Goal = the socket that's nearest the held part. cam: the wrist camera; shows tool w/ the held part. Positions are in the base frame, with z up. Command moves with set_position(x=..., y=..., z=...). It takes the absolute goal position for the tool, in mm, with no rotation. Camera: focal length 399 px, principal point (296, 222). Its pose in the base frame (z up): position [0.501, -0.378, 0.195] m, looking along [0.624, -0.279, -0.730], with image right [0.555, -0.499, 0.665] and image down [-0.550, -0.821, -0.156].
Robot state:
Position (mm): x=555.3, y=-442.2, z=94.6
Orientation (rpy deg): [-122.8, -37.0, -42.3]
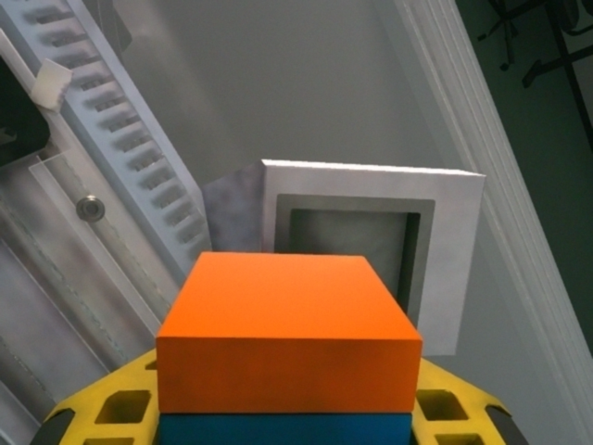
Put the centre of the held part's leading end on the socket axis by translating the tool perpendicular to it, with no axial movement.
set_position(x=580.5, y=-453.5, z=116.0)
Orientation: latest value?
[-122.8, -37.0, -42.3]
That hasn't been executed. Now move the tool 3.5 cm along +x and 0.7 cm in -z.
set_position(x=590.3, y=-442.2, z=87.6)
